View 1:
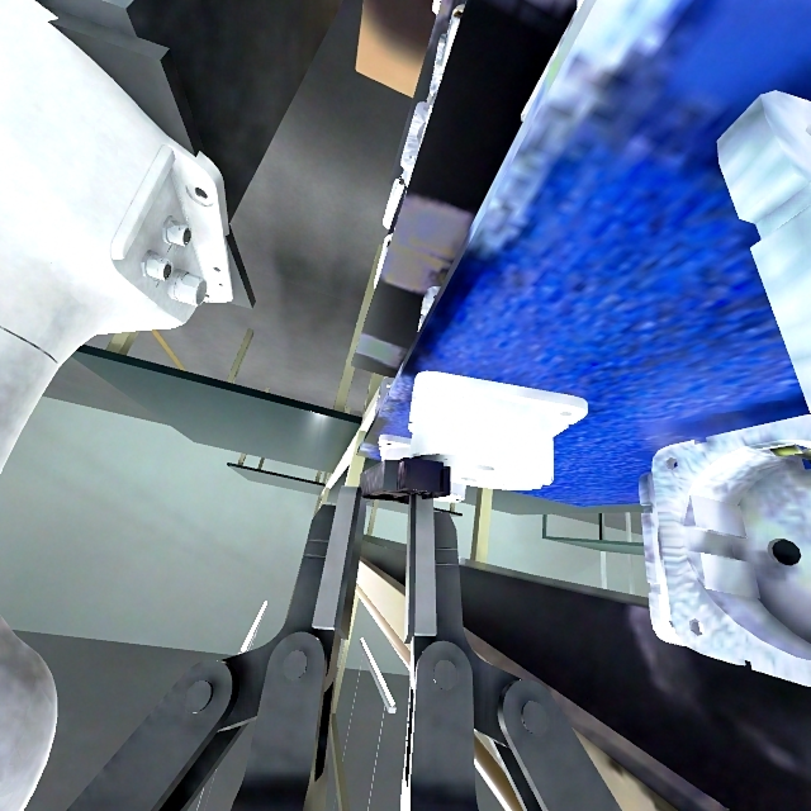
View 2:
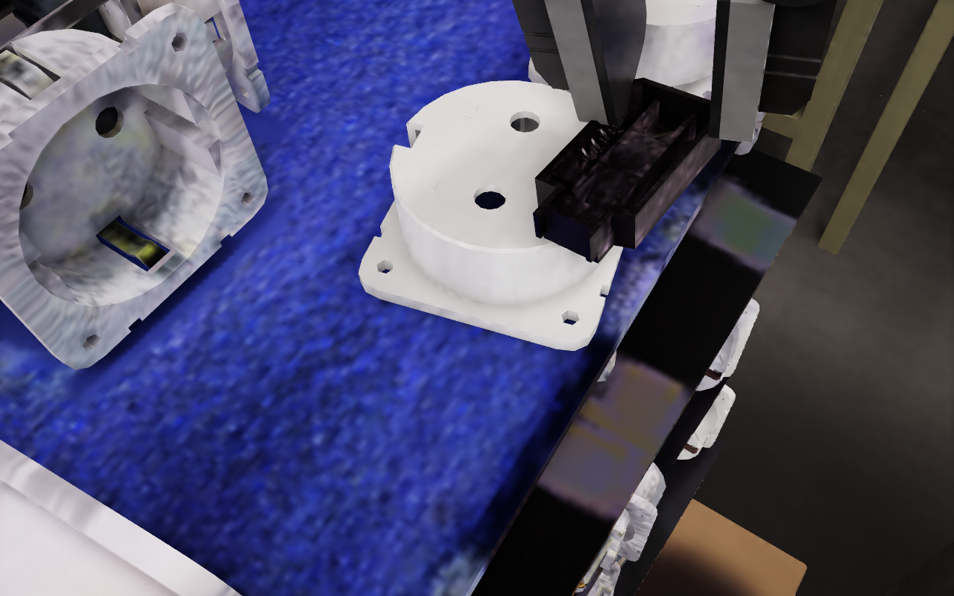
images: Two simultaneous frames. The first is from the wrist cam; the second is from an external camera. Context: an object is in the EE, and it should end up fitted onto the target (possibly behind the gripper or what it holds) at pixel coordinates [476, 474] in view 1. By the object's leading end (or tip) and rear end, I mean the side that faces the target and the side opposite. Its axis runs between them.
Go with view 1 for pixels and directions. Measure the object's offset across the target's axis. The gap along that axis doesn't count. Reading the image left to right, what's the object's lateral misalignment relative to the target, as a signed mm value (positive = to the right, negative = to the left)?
-20.9 mm
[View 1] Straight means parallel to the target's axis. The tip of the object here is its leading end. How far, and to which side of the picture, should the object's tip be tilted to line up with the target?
7° to the right
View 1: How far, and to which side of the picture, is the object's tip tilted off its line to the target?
7° to the left
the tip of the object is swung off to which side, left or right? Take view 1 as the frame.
left
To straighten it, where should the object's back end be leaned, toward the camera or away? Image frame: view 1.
It should be leaned toward the camera.
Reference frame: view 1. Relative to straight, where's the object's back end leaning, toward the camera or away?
It's leaning away from the camera.
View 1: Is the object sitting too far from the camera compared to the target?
No
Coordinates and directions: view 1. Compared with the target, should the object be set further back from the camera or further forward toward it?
Further back
